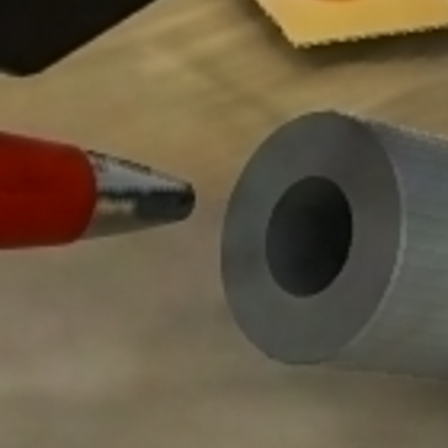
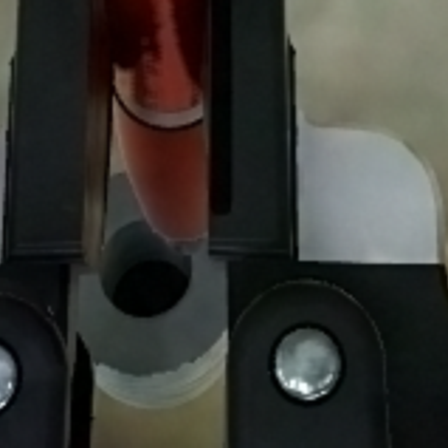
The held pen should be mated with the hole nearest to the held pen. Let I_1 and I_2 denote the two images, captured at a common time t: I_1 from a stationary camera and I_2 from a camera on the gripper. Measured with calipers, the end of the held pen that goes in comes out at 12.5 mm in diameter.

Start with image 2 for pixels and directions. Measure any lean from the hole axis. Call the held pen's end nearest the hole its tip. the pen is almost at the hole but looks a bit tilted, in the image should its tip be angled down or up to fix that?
its tip should be angled up.
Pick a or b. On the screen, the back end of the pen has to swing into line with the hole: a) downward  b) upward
a
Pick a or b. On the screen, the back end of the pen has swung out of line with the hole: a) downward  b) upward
b
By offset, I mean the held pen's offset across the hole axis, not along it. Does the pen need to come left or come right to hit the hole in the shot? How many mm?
Left, 6 mm
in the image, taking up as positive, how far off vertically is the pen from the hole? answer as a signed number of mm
+1 mm
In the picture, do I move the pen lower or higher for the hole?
Move it lower in the picture.
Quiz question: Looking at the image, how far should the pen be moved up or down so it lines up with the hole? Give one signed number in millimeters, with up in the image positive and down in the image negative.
-1 mm
